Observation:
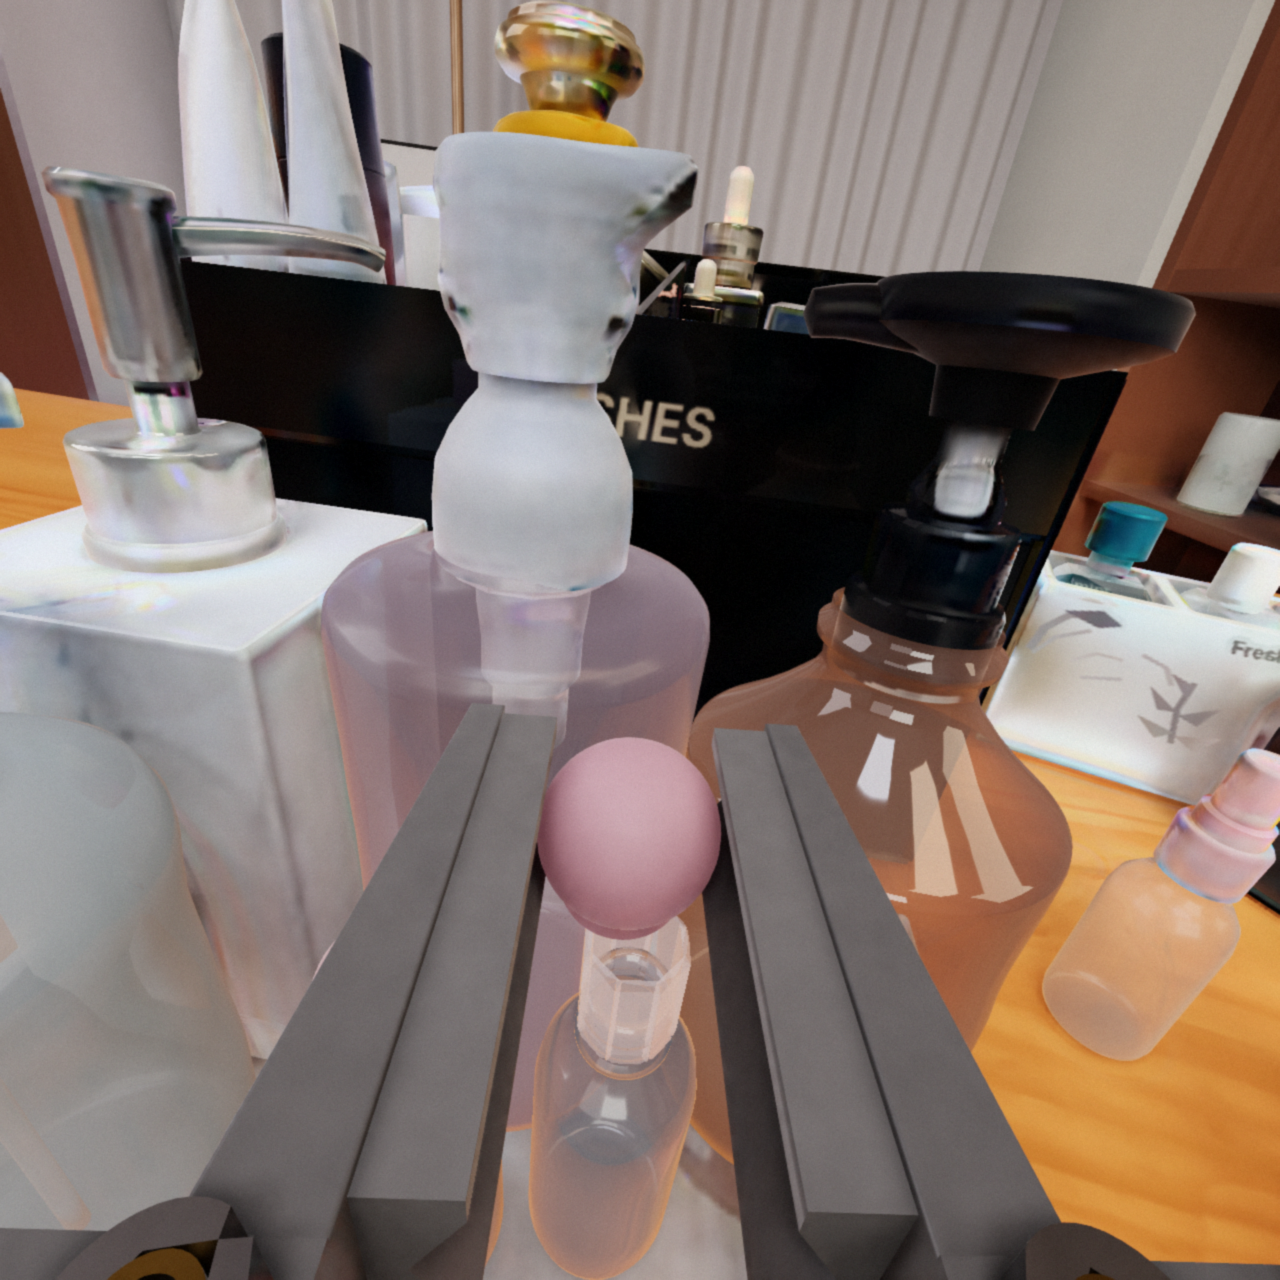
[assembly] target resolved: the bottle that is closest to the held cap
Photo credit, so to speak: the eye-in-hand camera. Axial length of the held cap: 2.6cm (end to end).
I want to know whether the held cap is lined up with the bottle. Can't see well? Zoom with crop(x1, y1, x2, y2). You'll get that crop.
crop(320, 610, 840, 1130)
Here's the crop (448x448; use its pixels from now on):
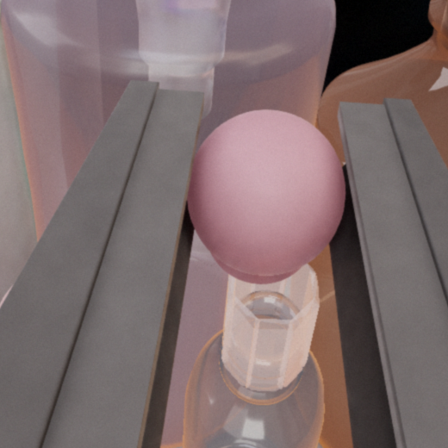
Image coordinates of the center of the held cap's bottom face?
[260, 229]
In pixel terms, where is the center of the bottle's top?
[274, 283]
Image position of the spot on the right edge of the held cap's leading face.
[314, 239]
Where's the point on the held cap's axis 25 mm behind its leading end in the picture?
[273, 144]
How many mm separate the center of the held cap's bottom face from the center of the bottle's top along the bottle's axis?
16.4 mm
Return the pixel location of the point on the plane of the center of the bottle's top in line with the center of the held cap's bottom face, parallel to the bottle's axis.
[252, 289]
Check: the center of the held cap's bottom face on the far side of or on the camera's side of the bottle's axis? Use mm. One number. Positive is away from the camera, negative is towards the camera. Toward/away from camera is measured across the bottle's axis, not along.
-2.2
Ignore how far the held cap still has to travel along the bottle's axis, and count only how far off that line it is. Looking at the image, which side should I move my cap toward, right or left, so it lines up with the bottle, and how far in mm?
Right, 4.0 mm
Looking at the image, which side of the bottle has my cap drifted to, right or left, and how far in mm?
Left, 4.0 mm
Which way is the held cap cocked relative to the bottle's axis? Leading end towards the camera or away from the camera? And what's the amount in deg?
away, 13°
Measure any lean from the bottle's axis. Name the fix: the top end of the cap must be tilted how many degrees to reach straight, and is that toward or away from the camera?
13 degrees away from the camera
